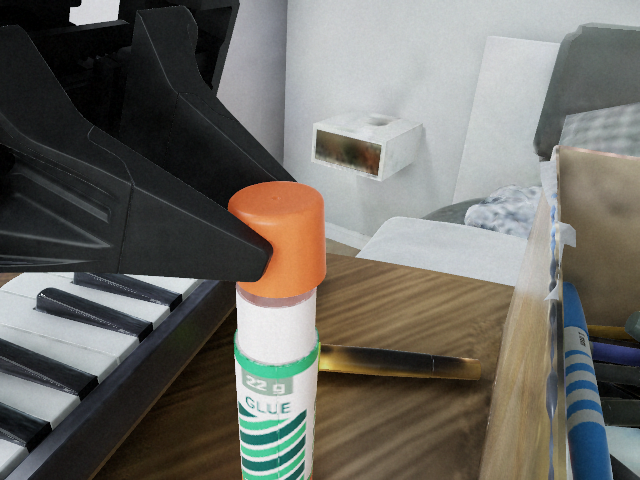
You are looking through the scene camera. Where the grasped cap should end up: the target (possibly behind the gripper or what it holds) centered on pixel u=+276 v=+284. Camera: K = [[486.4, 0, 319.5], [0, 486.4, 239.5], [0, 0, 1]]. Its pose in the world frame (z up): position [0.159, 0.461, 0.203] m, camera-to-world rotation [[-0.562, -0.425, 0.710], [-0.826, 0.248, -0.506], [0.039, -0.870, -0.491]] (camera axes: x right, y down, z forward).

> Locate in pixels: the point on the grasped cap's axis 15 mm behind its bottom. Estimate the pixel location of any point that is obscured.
(277, 225)
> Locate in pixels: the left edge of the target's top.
(235, 284)
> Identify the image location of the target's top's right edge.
(316, 283)
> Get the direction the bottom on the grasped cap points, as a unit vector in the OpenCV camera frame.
[0.02, 0.88, 0.48]
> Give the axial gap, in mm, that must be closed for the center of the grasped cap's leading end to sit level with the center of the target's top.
3 mm
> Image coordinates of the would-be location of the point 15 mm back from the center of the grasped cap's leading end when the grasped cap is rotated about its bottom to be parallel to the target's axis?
(281, 225)
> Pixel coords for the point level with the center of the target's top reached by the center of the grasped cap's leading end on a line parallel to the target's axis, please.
(281, 279)
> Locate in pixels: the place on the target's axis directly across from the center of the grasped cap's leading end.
(276, 276)
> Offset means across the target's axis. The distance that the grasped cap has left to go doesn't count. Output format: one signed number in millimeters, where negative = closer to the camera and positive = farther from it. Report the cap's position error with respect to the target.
2
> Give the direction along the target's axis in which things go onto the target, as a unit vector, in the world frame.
[0.00, 0.00, -1.00]
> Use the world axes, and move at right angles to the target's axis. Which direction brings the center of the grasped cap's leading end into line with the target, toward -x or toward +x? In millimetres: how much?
1 mm -x
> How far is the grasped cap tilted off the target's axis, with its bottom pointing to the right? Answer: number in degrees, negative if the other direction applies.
3
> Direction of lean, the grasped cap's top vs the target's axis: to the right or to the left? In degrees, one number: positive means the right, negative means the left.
-3
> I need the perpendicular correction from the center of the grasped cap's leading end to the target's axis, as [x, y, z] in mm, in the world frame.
[-1.1, 2.2, 0.0]
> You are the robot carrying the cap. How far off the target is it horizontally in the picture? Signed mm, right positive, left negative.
+1 mm
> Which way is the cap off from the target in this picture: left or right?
right
